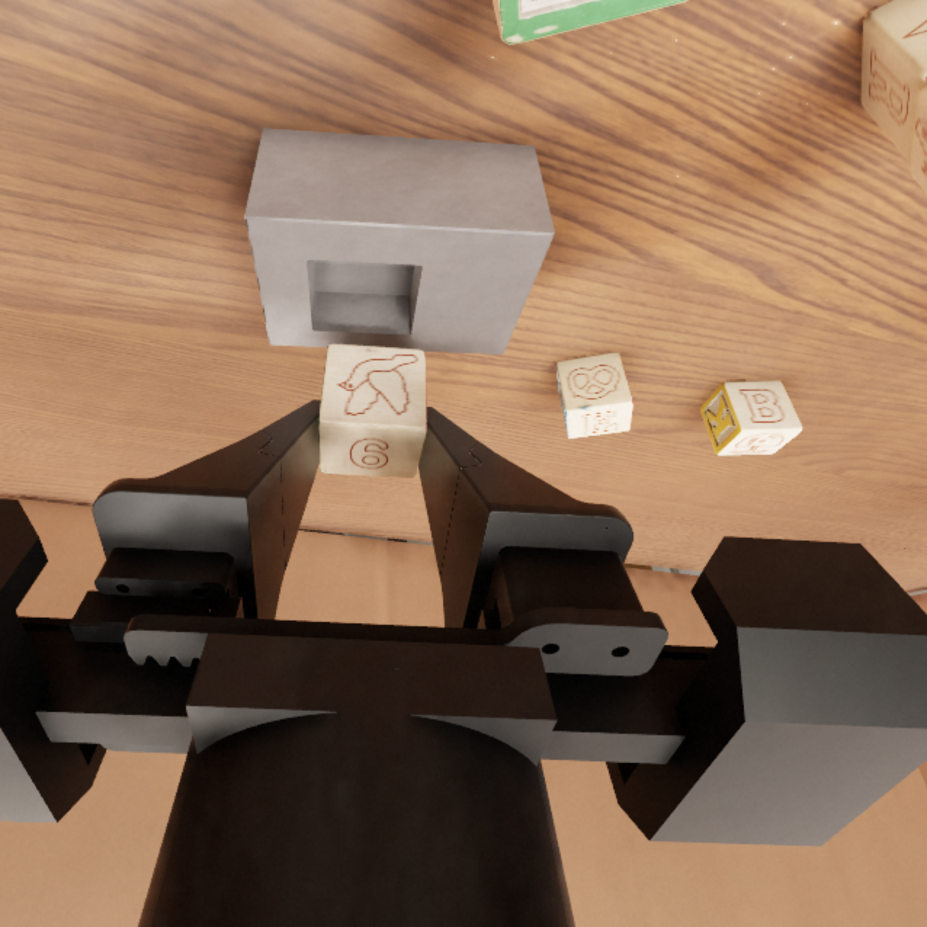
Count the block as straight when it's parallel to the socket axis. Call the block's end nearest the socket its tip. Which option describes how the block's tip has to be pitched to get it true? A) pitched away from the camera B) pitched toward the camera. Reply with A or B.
B
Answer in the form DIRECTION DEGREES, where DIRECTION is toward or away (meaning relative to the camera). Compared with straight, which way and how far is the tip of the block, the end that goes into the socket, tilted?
away 5
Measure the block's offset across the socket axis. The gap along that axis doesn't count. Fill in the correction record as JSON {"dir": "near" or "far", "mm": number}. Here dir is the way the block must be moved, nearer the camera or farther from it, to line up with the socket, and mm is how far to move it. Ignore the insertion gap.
{"dir": "near", "mm": 17.5}
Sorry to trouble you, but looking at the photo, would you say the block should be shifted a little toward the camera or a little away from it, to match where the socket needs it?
toward
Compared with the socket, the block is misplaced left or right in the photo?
Right
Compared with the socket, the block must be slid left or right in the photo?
Left
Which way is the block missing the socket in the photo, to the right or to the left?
It's missing it to the right.
